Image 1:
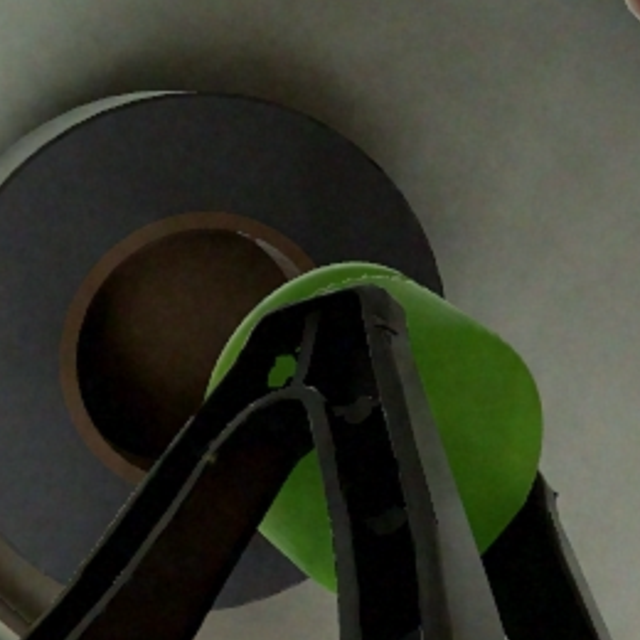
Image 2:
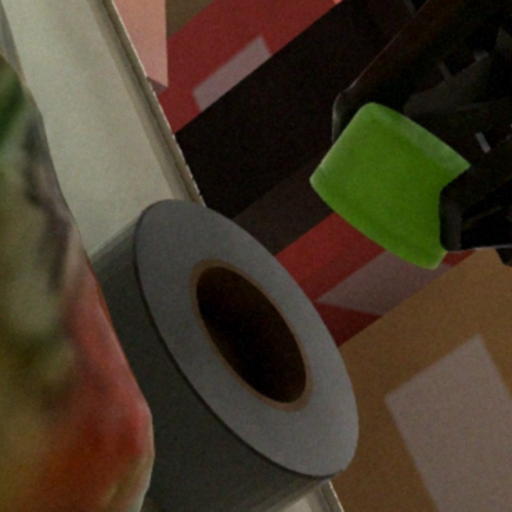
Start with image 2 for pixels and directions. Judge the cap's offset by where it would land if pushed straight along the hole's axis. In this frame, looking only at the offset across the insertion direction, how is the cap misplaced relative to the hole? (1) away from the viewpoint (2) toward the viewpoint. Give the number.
2
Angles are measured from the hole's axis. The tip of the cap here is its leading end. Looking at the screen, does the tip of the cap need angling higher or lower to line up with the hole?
Higher
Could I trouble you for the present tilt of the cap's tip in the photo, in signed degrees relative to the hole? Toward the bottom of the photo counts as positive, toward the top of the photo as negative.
+18°
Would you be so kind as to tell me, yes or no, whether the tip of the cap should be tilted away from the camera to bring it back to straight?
Yes
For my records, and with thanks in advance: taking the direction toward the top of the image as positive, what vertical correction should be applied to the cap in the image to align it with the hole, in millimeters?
-4 mm
